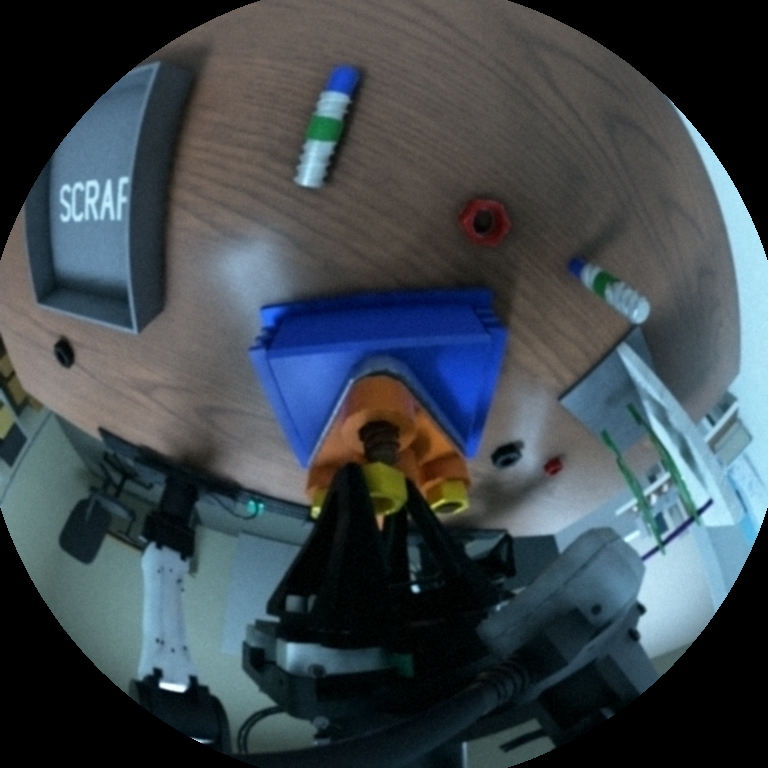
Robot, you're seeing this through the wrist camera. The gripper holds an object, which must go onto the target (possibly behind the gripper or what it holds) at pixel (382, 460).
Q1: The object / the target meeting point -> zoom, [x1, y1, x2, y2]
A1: [320, 420, 430, 530]
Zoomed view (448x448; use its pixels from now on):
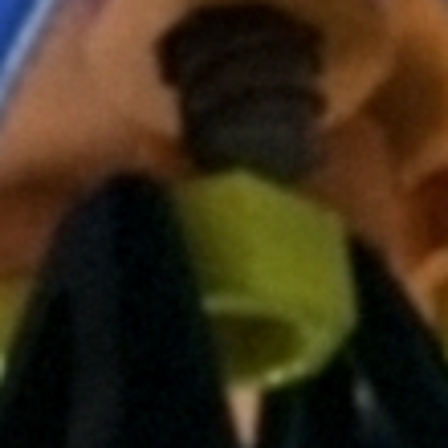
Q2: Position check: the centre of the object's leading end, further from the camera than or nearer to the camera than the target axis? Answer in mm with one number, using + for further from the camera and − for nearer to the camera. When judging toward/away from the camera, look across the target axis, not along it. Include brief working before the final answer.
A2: Leading end at (211, 238), target at (253, 163)
Gap along the axis ≈ 7.6 mm
Pushed straight on, it lands at (210, 189)
Its miss has a component of 25.3 px further from the camera
Scale that way ≈ 4.12 px/mm
Offset = 25.3 / 4.12 = 6.1 mm
Answer: 6.1
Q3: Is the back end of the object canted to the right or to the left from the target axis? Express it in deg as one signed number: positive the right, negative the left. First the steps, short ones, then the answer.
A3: Leading end at (211, 238)
10 mm back along its center line: (215, 307)
If it were straight, that would be at (212, 307)
The difference has a component of 3.6 px to the right
At about 8.12 px/mm, that's 3.6 / 8.12 = 0.4 mm
Its back end leans asin(0.4 / 10) = 2° that way, so its leading end points to the left
Answer: 2
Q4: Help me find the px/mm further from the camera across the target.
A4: 4.3
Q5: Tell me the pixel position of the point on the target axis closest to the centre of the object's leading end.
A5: (255, 213)
